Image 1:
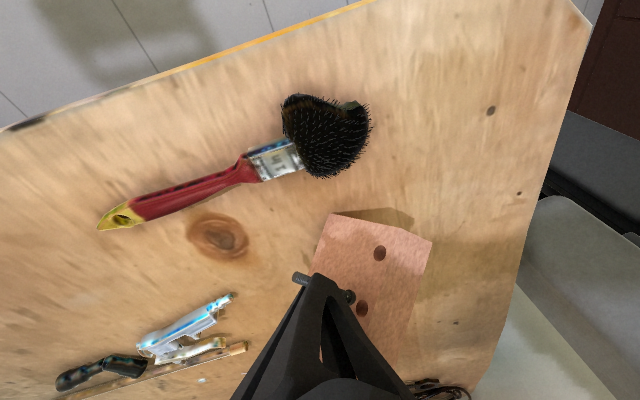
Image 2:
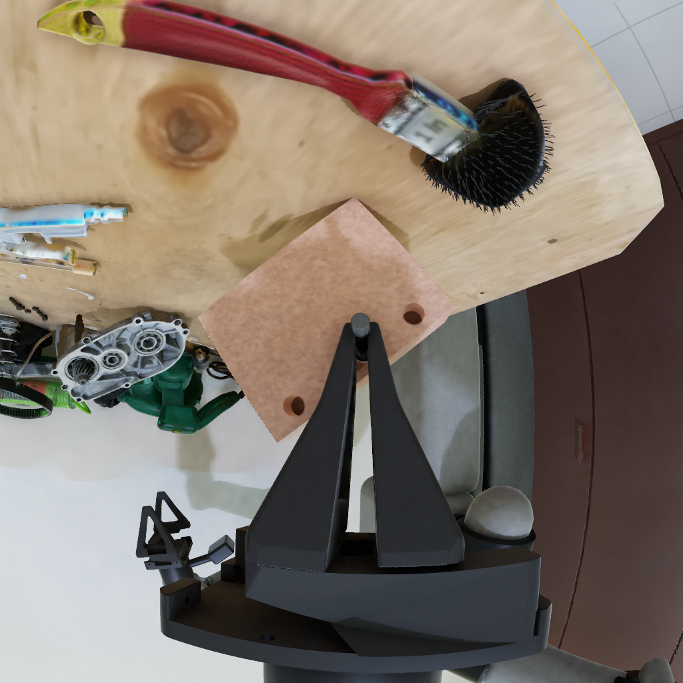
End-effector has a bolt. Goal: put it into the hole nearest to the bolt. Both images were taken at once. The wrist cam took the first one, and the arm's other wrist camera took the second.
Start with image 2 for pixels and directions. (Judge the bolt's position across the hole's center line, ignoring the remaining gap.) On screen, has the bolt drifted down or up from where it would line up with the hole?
Up
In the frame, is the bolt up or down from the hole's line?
It's up from the line in the frame.
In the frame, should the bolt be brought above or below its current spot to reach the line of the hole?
Below
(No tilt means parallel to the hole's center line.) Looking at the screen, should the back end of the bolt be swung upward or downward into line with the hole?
downward
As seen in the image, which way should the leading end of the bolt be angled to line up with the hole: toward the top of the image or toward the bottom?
top
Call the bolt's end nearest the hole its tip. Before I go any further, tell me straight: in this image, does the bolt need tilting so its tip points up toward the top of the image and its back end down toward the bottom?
Yes
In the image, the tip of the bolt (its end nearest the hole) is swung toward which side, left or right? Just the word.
left
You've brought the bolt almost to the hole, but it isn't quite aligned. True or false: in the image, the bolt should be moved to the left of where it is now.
True
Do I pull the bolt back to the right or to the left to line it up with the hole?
left
